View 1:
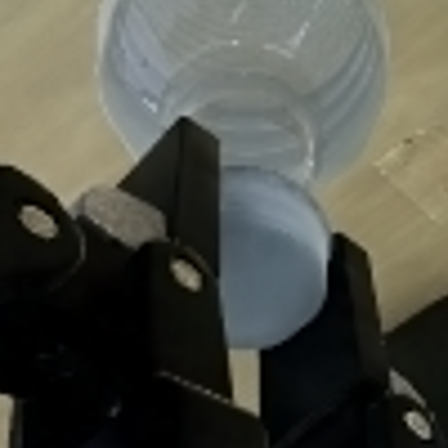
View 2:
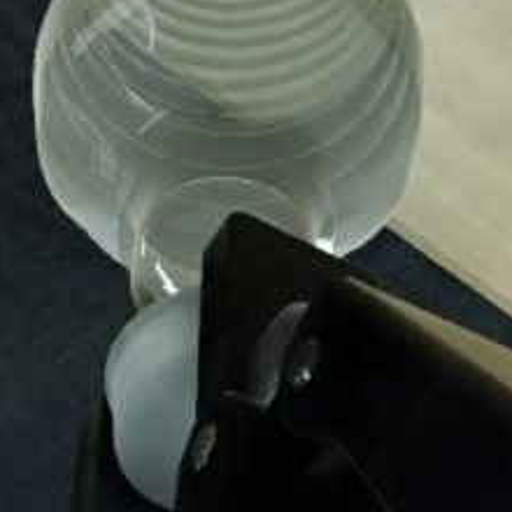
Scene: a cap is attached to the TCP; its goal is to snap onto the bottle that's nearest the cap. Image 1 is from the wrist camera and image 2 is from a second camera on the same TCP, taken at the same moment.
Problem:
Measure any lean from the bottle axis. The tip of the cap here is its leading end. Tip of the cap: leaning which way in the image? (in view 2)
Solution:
Left
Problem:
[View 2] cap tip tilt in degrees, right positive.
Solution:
-4
